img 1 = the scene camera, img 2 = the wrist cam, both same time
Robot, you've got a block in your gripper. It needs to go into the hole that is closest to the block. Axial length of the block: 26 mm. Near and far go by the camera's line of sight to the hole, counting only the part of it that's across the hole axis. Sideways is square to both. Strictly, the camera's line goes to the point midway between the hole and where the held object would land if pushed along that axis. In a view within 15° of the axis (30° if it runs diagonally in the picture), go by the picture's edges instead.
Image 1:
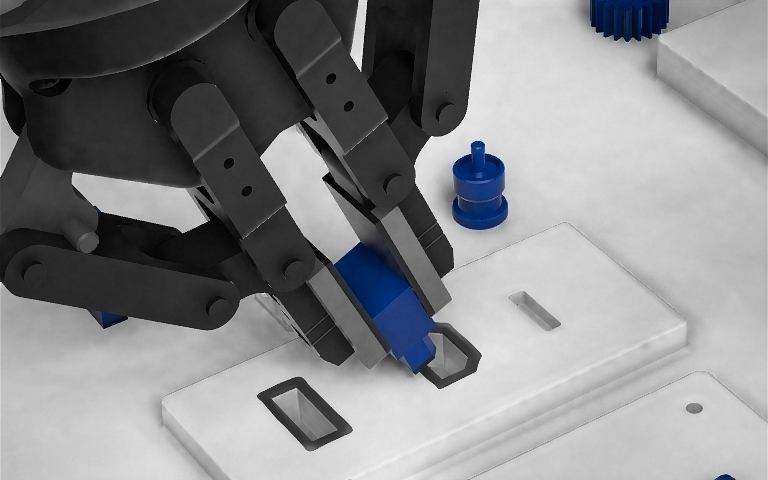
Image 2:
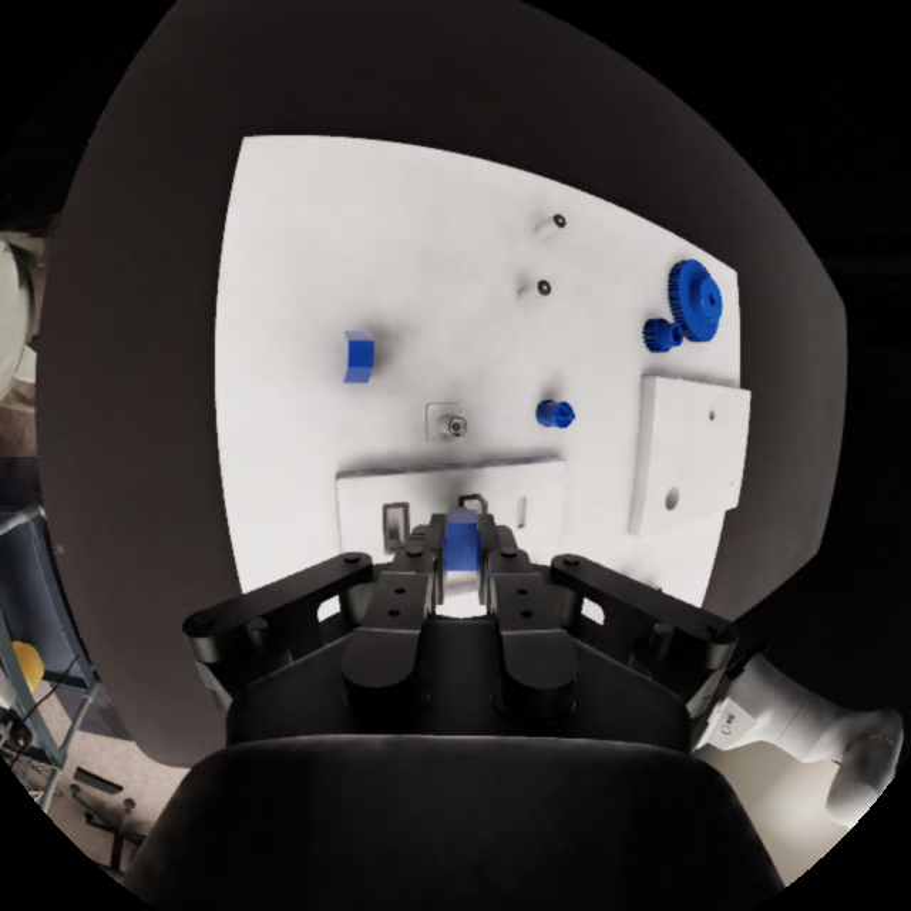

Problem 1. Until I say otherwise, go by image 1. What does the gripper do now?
Tilt the block's back end 20° right and 12° to the far side, pivoting on its leading end. Move the block 7 mm right and 4 mm to the far side. Then slide it straight in.
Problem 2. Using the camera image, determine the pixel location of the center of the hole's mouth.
[438, 351]
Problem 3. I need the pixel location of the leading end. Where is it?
[408, 345]
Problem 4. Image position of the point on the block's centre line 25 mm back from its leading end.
[367, 283]
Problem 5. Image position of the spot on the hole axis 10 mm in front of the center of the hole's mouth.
[436, 318]
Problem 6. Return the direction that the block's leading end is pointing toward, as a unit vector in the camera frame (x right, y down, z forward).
[0.38, 0.59, 0.71]
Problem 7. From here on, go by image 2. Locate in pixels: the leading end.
[462, 523]
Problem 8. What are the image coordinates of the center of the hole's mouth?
[473, 518]
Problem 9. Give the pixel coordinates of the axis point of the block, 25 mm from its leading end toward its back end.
[462, 546]
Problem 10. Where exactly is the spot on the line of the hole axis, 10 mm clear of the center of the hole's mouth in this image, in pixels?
[482, 525]
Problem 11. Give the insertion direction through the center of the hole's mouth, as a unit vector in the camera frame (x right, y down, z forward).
[-0.37, -0.18, 0.91]
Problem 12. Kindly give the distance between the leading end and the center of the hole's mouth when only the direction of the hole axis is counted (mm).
5 mm
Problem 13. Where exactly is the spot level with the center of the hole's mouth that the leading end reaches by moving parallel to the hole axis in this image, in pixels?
[458, 520]
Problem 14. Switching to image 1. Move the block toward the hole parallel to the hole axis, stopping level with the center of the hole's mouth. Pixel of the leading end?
[409, 362]
